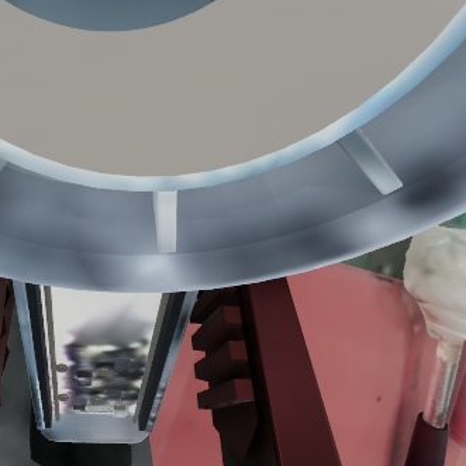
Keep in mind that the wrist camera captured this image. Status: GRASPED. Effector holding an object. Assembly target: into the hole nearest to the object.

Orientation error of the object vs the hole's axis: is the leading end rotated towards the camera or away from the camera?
away
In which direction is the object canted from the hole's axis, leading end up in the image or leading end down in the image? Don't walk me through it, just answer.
down
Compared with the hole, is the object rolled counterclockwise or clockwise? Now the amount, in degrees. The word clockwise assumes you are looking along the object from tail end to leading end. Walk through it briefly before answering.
Across its leading end, its midline runs from (43, 373) to (148, 376)
Matched to the hole, that would run from (42, 378) to (147, 370)
So it's rolled about 6° clockwise
Answer: clockwise, 6°
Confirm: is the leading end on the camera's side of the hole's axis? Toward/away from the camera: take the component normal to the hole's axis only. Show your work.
Leading end at (95, 374), hole at (81, 397)
Gap along the axis ≈ 7.9 mm
Pushed straight in, it lands at (82, 386)
Its miss has a component of 7.3 px away from the camera
Scale that way ≈ 3.03 px/mm
Offset = 7.3 / 3.03 = 2.4 mm
Answer: no
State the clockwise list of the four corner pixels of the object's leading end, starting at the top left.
(49, 317), (144, 320), (153, 445), (35, 442)
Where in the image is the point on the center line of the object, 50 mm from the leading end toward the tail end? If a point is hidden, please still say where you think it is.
(102, 274)
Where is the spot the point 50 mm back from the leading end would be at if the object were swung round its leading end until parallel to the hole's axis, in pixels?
(204, 282)
